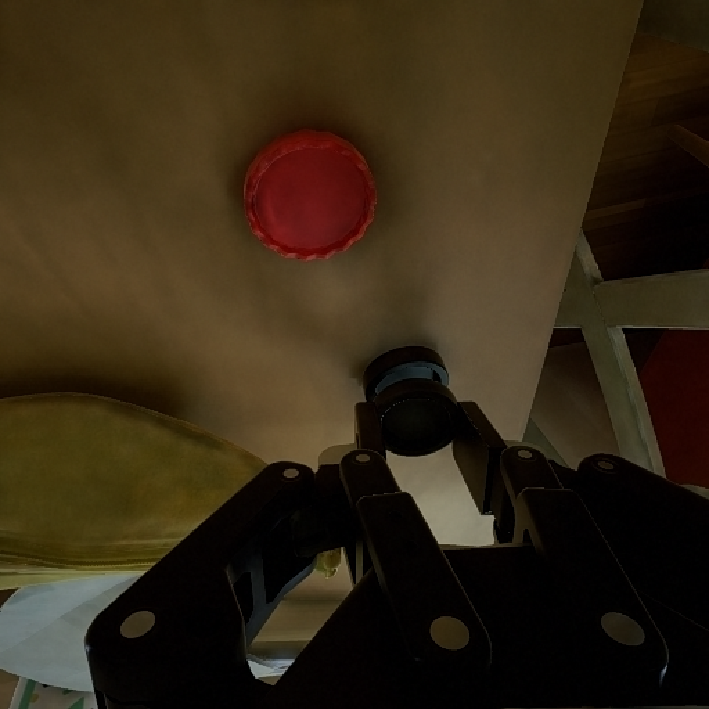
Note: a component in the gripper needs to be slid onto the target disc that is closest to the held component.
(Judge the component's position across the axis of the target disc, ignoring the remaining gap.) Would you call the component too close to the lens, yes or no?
No
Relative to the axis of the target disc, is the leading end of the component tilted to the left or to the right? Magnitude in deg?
6 deg right
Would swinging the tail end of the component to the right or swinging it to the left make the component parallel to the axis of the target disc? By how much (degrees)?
6 deg right
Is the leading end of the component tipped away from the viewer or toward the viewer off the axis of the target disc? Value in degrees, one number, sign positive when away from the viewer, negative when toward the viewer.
+15
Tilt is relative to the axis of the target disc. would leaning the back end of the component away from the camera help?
yes
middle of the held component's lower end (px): (413, 411)
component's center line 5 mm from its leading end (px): (415, 421)
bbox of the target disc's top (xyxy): [365, 360, 449, 415]
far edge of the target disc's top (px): (414, 412)
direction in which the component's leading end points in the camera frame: [-0.01, -0.58, 0.82]
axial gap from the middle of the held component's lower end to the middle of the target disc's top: 7.7 mm
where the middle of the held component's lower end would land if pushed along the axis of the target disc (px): (408, 394)
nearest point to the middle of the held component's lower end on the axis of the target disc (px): (413, 406)
